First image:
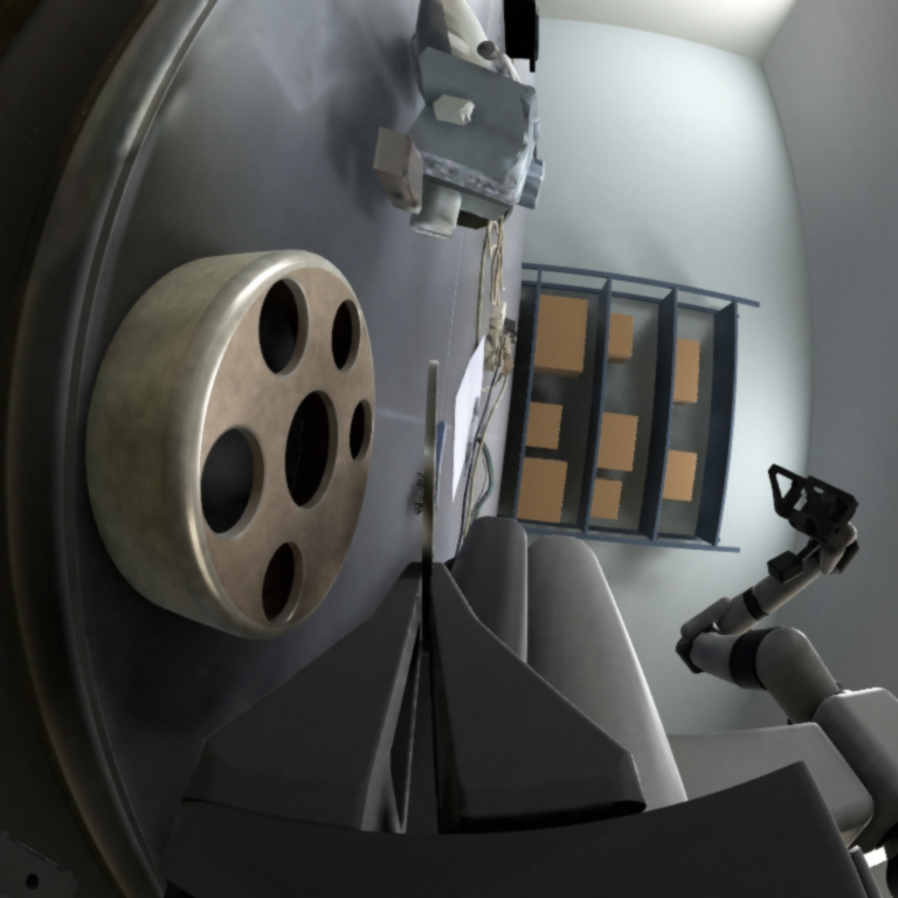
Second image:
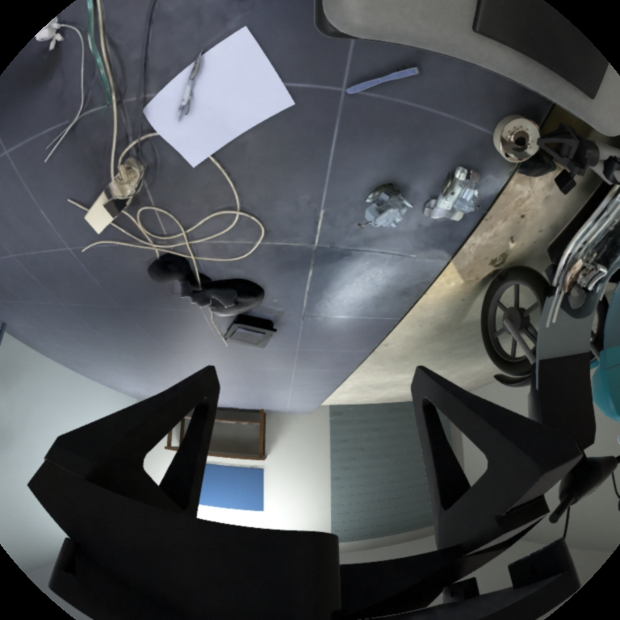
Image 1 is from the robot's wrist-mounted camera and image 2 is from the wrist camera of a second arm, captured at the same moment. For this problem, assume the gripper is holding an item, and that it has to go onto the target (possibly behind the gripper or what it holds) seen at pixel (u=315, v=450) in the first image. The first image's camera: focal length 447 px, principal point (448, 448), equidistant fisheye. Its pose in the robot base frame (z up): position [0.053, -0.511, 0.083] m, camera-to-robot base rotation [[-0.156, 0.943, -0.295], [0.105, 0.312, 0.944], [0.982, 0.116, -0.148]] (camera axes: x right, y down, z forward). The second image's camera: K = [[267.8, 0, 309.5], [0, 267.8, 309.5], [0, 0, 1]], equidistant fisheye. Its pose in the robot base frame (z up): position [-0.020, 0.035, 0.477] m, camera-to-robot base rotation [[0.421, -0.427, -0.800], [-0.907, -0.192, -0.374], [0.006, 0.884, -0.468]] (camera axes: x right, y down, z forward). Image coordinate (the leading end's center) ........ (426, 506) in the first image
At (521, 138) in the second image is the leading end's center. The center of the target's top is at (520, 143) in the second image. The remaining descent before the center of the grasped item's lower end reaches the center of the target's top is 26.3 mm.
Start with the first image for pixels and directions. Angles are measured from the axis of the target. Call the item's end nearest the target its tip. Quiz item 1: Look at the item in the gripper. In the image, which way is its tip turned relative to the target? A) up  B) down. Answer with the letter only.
B
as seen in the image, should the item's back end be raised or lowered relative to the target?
it should be lowered.
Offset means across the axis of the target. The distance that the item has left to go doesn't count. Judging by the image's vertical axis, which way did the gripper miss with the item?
Down
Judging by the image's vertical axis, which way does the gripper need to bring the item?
Up
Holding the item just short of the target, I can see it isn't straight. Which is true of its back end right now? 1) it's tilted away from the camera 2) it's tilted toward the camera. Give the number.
1
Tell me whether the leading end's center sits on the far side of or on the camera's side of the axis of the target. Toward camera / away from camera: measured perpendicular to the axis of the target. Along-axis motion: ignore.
far side
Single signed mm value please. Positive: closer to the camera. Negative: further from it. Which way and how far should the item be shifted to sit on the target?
31.0
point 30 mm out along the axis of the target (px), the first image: (424, 464)
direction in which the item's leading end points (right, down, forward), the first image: [-1.00, -0.02, -0.03]
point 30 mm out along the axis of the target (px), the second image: (528, 150)
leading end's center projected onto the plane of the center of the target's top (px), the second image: (514, 132)
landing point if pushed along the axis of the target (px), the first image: (349, 494)
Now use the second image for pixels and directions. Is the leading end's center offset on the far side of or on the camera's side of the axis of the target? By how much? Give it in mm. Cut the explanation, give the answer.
camera's side, 32.0 mm
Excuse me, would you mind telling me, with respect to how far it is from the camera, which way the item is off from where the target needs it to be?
Too near the camera
